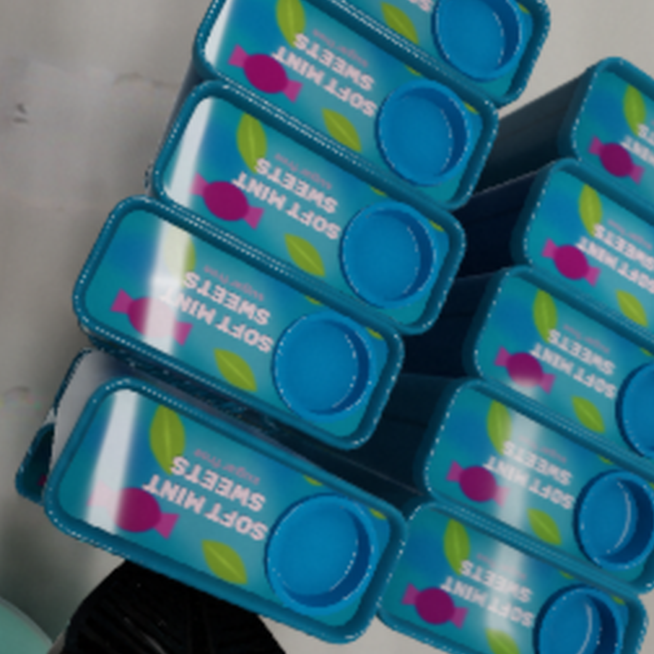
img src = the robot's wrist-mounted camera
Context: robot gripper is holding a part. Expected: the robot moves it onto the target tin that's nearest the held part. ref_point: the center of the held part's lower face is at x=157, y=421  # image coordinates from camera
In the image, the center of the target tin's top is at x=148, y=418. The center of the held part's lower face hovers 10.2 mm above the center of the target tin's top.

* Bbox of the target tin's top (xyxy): [44, 341, 246, 492]
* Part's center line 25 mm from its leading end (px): x=169, y=436
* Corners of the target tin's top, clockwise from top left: x=81, y=341, x=246, y=420, x=213, y=492, x=44, y=415
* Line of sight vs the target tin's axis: 12 degrees
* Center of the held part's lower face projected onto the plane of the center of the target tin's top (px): x=154, y=418
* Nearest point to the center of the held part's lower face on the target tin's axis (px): x=151, y=422
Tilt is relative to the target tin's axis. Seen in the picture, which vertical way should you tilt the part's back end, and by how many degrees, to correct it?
Up, 3°
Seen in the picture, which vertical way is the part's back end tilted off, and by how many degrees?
Down, 3°
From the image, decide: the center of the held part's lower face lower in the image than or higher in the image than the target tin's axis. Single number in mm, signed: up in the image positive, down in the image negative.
0.1
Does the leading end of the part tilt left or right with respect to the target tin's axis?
Left
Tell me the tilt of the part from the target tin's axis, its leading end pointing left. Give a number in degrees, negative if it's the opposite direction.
3
